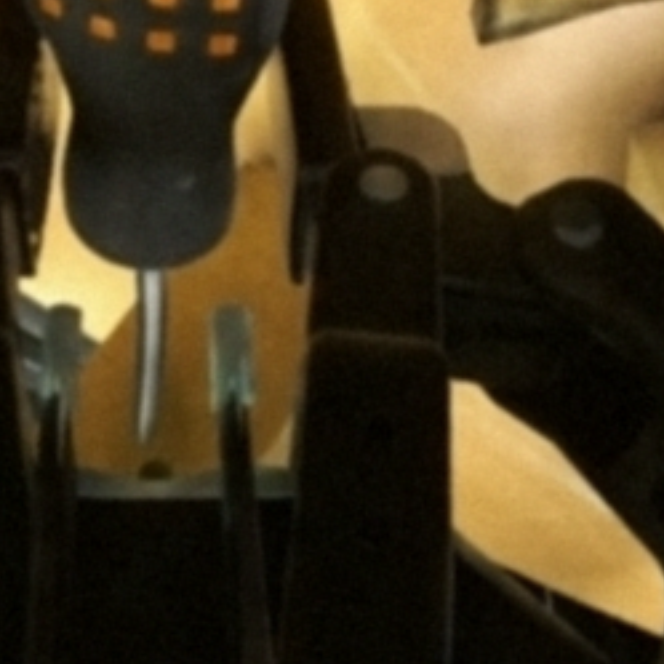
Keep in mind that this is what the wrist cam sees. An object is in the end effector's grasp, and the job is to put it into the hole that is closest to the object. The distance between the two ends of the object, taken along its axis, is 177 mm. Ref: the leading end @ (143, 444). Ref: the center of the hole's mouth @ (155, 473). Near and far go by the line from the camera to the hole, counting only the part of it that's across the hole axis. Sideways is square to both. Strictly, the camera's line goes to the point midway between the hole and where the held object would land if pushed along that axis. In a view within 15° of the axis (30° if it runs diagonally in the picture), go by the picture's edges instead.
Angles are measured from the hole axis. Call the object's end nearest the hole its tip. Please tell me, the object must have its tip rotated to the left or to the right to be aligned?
To the right.
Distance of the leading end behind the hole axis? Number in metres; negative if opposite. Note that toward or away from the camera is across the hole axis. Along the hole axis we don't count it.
0.0056
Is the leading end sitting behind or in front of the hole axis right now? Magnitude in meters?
Behind, 0.0056 m
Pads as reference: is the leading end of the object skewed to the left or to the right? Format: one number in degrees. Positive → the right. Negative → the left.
-2.5
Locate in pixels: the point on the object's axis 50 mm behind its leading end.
(148, 300)
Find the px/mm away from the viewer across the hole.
4.5
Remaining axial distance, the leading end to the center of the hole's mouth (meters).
0.0021 m
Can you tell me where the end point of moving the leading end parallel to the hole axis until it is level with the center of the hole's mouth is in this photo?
(147, 449)
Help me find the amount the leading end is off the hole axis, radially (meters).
0.0059 m
